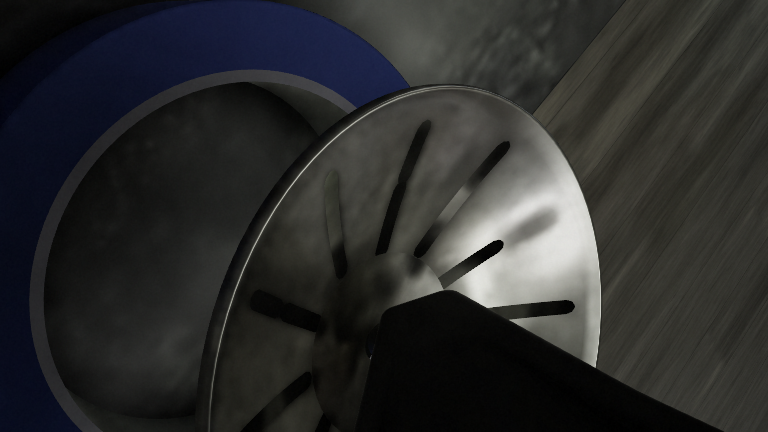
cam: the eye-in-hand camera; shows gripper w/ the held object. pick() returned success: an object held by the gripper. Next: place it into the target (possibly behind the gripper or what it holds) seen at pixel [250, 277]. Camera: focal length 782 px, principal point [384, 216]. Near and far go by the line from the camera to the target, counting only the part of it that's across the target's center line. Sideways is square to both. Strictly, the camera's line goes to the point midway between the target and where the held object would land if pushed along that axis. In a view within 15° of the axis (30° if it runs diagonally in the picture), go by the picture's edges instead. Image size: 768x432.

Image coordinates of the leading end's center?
[377, 341]
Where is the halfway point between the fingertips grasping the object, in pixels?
[447, 332]
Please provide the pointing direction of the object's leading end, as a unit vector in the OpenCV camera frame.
[-0.68, -0.11, 0.72]
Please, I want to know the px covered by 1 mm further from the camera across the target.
4.3
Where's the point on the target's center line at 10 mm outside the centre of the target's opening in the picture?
[276, 291]
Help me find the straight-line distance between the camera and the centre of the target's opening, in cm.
15.6 cm
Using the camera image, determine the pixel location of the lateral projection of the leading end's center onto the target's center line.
[358, 336]
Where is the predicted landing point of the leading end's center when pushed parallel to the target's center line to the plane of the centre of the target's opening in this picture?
[267, 281]
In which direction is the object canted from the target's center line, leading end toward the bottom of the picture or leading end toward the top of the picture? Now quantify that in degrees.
Down, 7 degrees
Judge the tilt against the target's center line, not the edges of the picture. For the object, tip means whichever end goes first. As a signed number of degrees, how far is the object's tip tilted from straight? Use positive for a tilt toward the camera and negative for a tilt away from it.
+2°
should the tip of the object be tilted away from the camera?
yes
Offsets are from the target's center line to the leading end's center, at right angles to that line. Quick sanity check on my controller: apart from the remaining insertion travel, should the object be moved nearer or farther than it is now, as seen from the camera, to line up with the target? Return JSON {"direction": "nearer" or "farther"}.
{"direction": "nearer"}
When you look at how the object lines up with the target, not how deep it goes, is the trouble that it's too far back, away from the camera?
Yes
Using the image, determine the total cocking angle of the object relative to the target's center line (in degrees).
7 degrees
